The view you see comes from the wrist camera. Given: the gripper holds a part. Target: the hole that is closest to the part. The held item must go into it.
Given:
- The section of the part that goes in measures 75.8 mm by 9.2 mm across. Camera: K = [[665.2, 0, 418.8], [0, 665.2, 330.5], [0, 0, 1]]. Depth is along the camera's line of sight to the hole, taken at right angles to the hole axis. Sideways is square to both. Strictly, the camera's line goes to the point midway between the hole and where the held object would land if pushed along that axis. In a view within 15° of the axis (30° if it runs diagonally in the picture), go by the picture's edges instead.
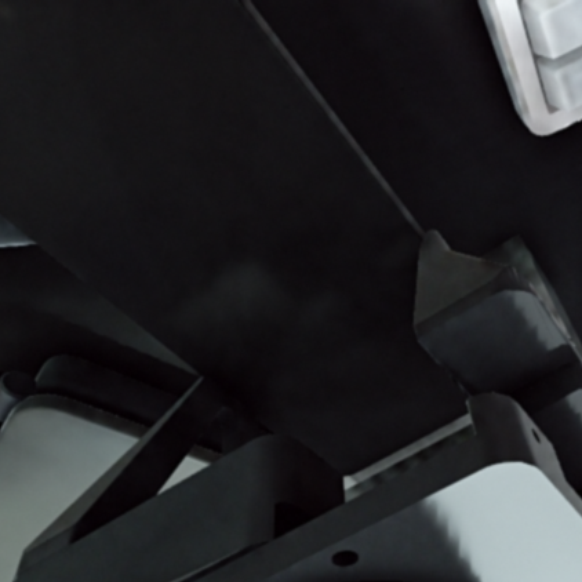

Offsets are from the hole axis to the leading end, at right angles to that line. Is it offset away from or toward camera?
Toward
